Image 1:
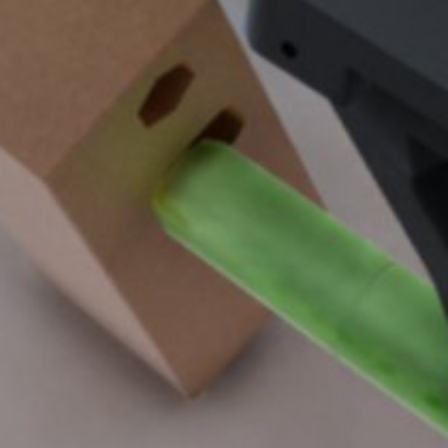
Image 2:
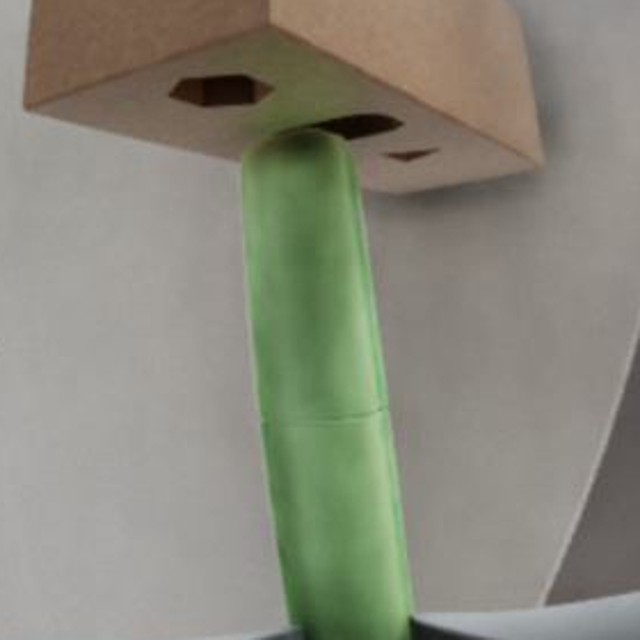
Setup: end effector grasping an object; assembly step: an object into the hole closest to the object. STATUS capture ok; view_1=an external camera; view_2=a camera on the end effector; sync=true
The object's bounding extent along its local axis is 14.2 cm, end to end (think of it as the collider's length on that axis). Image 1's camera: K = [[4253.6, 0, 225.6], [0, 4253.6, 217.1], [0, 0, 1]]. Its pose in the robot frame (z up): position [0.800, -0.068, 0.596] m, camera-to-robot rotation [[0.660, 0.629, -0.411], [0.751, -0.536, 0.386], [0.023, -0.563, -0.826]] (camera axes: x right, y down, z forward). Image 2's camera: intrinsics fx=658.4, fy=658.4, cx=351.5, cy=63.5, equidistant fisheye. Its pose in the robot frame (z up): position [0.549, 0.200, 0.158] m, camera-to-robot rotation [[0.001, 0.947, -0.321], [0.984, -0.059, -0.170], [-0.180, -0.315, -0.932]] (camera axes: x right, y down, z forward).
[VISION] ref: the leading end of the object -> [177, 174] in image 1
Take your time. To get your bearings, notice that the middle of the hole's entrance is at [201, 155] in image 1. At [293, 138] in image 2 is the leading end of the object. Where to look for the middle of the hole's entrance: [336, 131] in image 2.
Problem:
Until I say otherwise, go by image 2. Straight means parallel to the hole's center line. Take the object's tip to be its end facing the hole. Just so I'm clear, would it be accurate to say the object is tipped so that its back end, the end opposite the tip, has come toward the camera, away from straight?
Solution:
Yes

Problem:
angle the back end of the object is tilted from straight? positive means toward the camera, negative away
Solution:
+3°
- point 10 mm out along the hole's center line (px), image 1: [249, 193]
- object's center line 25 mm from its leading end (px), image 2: [311, 320]
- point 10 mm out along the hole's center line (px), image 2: [342, 202]
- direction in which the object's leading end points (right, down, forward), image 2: [-0.11, -0.92, 0.38]
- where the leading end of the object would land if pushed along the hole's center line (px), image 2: [293, 134]
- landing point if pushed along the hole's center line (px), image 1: [174, 172]
